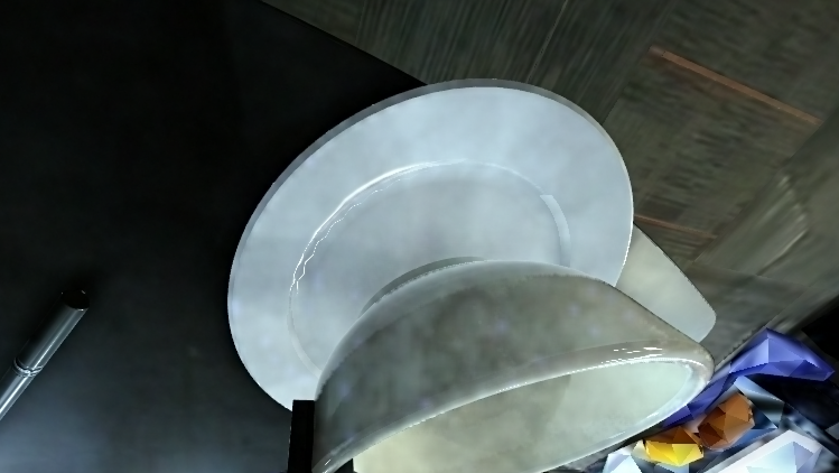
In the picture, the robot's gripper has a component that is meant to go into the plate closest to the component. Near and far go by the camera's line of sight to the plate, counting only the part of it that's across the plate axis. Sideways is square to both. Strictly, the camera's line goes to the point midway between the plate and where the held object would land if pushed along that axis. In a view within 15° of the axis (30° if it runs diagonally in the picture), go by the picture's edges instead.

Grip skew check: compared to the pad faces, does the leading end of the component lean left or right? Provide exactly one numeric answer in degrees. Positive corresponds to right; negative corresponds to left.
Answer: -11

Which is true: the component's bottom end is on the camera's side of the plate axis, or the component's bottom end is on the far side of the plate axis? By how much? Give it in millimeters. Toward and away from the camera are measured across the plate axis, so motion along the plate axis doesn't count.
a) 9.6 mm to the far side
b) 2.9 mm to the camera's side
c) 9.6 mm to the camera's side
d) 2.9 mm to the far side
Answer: c

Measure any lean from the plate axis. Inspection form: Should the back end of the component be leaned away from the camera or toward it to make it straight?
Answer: The back end should be leaned 13° toward the camera.

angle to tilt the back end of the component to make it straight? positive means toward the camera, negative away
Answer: +13°

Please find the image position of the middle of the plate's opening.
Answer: (432, 315)

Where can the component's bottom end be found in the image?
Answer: (433, 315)

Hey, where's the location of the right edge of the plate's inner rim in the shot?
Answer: (624, 213)

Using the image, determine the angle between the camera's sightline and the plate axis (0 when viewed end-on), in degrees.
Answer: 44

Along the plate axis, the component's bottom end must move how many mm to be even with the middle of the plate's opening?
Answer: 10.1 mm

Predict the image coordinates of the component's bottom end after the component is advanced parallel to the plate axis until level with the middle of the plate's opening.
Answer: (425, 302)
